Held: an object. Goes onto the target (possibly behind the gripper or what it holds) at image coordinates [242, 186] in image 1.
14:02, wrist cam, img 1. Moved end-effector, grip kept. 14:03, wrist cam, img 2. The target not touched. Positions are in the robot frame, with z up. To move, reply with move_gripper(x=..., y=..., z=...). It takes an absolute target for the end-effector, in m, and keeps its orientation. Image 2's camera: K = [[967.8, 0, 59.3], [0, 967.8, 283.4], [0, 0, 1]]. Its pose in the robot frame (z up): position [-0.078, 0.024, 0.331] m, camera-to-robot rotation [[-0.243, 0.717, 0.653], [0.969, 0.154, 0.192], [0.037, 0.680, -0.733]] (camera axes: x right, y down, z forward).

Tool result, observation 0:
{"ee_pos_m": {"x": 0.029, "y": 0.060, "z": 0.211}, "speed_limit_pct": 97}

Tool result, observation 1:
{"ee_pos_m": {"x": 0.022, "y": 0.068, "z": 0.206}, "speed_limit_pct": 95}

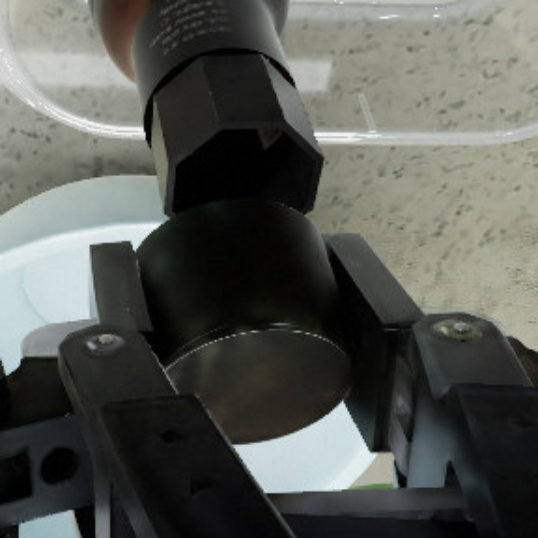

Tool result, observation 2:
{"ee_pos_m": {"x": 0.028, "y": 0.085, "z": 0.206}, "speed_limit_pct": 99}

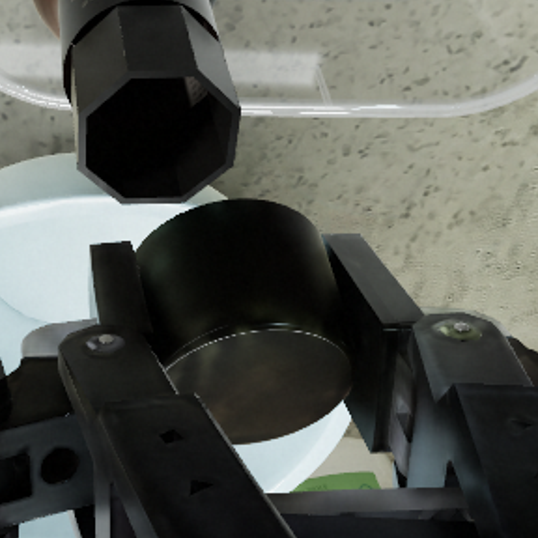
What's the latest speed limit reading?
99%
